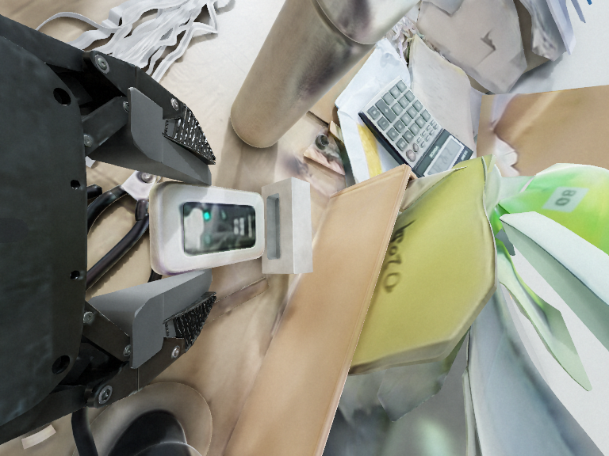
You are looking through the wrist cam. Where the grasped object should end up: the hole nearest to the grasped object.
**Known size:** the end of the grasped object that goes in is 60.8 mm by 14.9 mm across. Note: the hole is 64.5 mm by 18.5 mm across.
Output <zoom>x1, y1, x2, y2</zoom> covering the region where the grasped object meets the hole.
<zoom>90, 110, 310, 330</zoom>
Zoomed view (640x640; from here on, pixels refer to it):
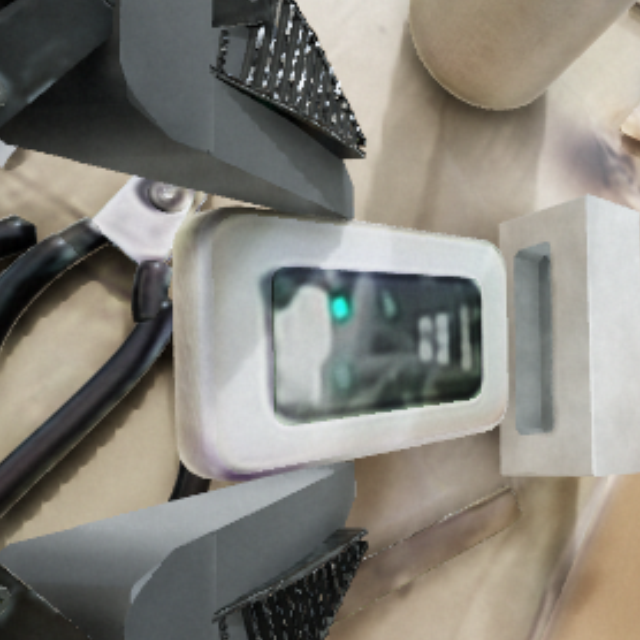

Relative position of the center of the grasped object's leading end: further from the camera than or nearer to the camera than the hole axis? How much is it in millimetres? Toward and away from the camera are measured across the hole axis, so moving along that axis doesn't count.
8 mm further

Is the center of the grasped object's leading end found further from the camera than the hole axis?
yes

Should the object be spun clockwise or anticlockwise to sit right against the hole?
anticlockwise

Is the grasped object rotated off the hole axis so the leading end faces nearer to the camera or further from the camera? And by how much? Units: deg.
9° further

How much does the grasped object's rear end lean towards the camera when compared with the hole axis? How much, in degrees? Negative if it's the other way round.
9

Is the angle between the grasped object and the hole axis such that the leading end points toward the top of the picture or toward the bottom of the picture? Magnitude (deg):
5° up

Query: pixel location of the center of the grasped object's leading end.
[493, 335]

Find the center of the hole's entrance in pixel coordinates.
[533, 338]

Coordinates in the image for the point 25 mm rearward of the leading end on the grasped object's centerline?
[437, 336]

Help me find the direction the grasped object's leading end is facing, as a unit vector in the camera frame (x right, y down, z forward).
[0.53, -0.03, 0.85]

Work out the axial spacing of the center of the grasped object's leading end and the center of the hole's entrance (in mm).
11

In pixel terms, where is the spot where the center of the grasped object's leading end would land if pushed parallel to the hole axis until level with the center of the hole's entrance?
[517, 337]

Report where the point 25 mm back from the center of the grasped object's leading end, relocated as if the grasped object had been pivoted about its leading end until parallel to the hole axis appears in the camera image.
[429, 328]
